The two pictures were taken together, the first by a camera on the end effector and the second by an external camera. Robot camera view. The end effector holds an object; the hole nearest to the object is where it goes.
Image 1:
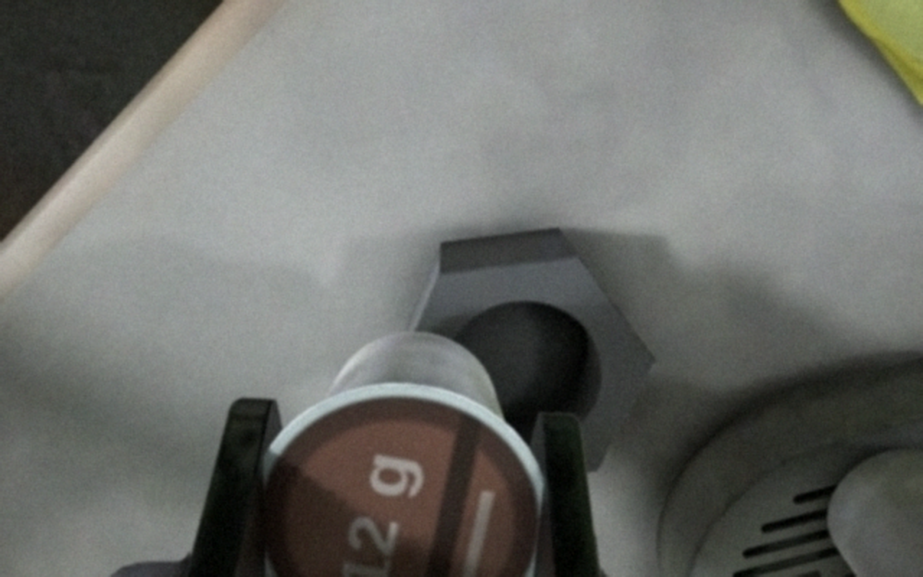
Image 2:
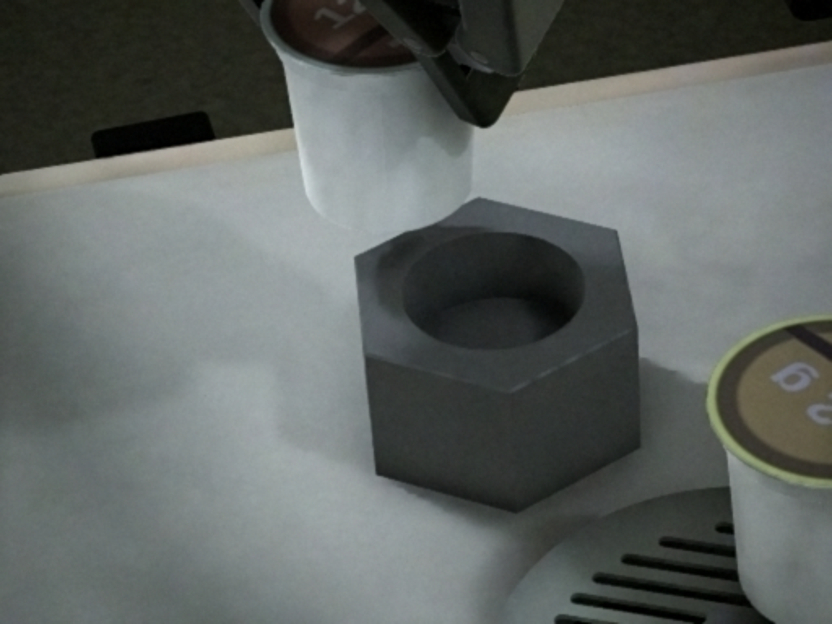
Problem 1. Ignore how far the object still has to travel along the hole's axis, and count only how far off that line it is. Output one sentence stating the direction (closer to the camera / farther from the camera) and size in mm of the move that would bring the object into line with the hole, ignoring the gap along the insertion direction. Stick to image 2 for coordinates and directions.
Move it 15.3 mm closer to the camera.
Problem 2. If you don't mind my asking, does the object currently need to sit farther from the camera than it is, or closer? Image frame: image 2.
closer
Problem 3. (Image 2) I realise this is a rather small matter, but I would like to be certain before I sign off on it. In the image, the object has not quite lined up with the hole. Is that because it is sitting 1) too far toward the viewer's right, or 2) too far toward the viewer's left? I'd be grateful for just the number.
2
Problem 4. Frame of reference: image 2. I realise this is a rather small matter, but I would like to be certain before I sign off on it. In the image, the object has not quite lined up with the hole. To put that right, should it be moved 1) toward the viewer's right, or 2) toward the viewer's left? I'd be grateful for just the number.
1
